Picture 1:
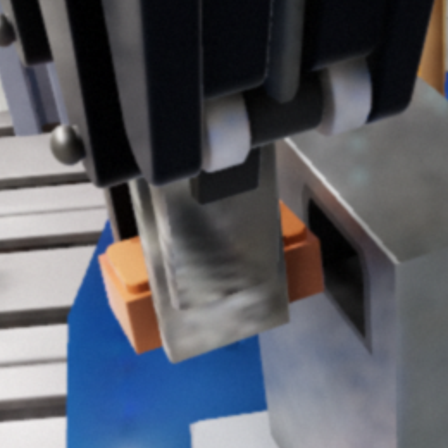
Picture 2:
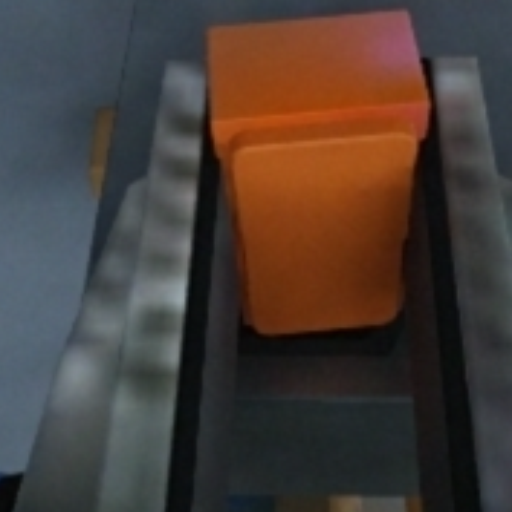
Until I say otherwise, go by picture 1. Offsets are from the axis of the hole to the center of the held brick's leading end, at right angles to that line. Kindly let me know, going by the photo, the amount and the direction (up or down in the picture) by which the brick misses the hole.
Up, 5.7 mm

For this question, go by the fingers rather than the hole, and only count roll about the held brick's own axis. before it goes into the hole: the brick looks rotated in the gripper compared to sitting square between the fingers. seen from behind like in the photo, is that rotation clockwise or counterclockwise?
counterclockwise

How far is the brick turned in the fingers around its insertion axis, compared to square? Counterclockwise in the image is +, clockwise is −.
6°

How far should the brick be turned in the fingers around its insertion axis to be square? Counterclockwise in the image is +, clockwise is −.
-6°

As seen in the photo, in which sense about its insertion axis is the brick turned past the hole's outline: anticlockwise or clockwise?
anticlockwise

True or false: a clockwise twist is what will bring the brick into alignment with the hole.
True
